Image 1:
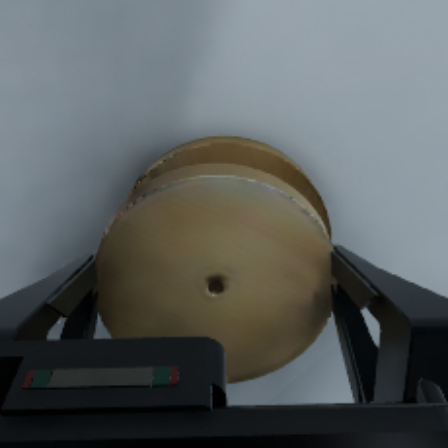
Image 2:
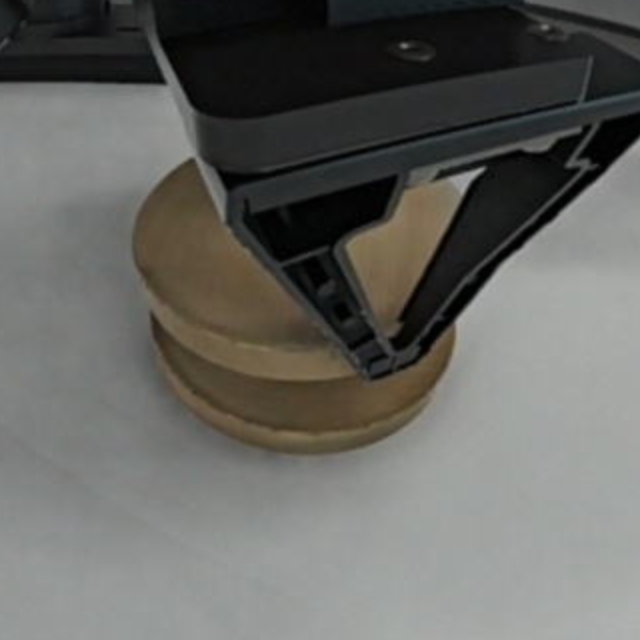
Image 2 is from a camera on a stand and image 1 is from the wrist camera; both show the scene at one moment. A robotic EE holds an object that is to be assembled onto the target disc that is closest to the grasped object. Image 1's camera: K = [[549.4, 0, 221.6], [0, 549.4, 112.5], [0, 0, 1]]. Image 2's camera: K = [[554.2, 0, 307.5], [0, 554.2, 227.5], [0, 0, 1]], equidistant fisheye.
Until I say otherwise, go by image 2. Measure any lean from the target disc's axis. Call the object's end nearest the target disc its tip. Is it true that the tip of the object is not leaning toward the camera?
Yes
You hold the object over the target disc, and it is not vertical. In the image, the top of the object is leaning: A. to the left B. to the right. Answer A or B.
A
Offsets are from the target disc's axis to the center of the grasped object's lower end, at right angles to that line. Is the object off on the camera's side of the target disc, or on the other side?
the other side
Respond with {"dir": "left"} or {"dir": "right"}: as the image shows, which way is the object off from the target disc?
{"dir": "left"}
